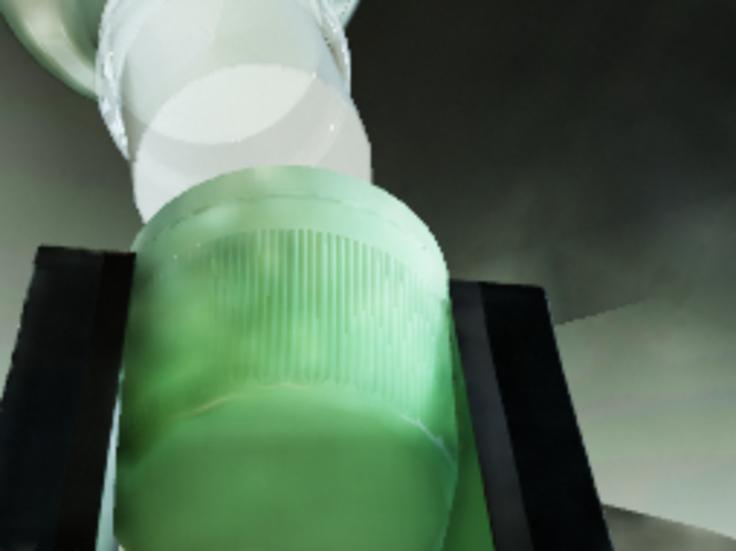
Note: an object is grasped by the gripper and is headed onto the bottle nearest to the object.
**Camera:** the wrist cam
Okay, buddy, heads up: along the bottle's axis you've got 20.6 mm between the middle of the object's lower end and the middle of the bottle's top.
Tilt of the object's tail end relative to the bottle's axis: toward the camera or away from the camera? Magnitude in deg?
away, 10°
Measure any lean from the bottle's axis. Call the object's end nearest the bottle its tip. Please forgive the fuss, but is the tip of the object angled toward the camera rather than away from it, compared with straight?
Yes
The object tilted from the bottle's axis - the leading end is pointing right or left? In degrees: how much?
right, 11°
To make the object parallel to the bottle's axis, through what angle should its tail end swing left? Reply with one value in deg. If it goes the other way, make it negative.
-11
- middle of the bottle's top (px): [253, 176]
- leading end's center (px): [285, 291]
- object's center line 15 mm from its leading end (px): [284, 433]
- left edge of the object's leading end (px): [128, 316]
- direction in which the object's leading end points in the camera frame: [0.00, -0.70, 0.72]
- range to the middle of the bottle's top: 15.4 cm
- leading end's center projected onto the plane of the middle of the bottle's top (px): [252, 175]
